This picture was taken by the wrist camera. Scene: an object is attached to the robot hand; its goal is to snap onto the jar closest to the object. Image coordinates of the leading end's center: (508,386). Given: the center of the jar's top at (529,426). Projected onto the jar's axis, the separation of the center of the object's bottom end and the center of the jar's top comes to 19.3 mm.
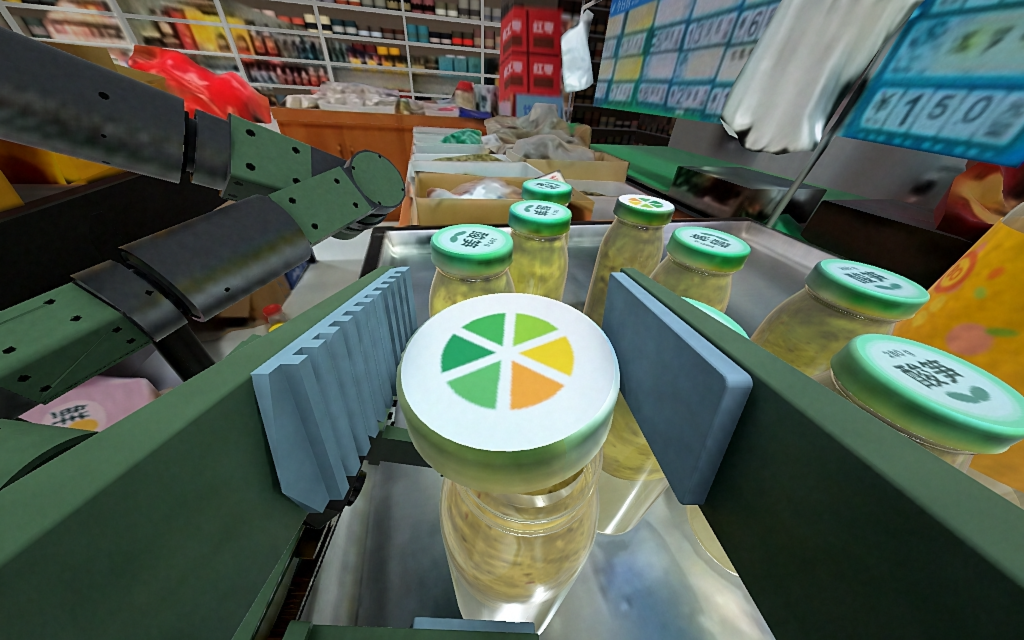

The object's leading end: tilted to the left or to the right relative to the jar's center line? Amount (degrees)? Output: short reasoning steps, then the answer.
Leading end at (508,386)
10 mm back along its center line: (507,360)
If it were straight, that would be at (511,359)
The difference has a component of 2.9 px to the left
At about 4.17 px/mm, that's 2.9 / 4.17 = 0.7 mm
Its top leans asin(0.7 / 10) = 4° that way, so its leading end points to the right
=> Right, 4 degrees
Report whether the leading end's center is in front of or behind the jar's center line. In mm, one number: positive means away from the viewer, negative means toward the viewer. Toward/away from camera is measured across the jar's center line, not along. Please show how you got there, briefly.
Leading end at (508,386), jar at (529,426)
Gap along the axis ≈ 19.3 mm
Pushed straight on, it lands at (505,429)
Its miss has a component of 6.1 px toward the viewer
Scale that way ≈ 2.95 px/mm
Offset = 6.1 / 2.95 = 2.1 mm
=> -2.1
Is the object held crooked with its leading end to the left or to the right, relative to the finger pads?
Right
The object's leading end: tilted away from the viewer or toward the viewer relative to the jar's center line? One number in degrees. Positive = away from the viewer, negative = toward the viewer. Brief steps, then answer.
If it were straight, the object would be seen about 40° from end-on
It's seen about 38° from end-on
Its top leans 40 - 38 = 2° toward the viewer, so its leading end points away from the viewer
=> +2
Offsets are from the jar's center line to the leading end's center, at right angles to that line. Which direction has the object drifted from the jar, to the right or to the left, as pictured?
It has drifted to the left.
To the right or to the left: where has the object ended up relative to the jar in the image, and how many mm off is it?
To the left, 6.9 mm
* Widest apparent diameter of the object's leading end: 208 px
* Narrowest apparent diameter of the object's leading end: 172 px
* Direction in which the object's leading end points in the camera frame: [0.02, 0.77, 0.63]
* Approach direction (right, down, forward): [-0.06, 0.80, 0.60]
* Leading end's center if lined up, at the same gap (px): (535,384)
